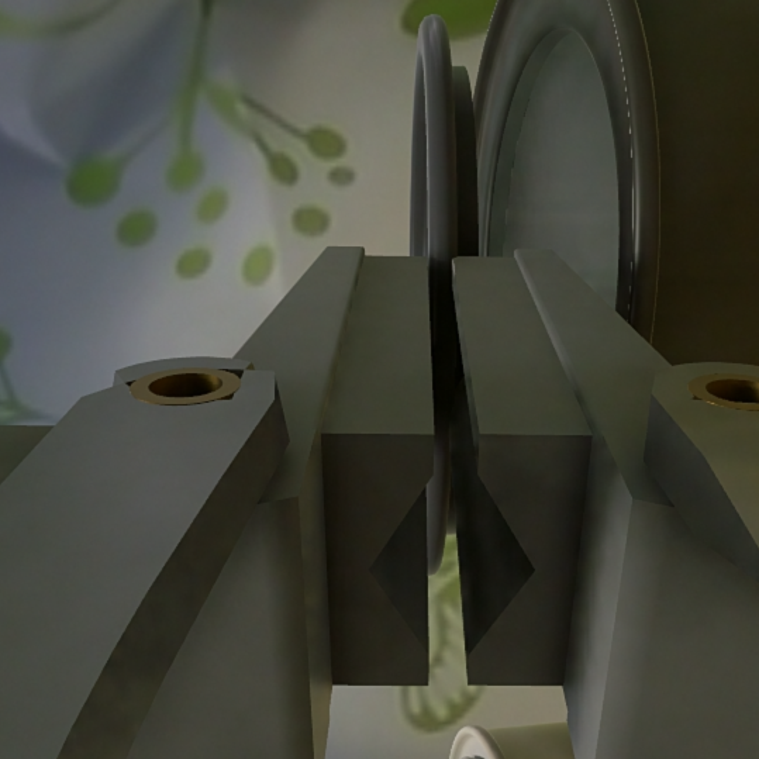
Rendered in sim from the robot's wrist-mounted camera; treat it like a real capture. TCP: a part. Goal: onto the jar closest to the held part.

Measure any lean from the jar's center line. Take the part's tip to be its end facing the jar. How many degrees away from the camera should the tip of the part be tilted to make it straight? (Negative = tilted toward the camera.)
7°

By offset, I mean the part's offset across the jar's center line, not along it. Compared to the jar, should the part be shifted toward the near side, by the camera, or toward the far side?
Toward the far side, 8.2 mm.

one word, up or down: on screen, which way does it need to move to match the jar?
up
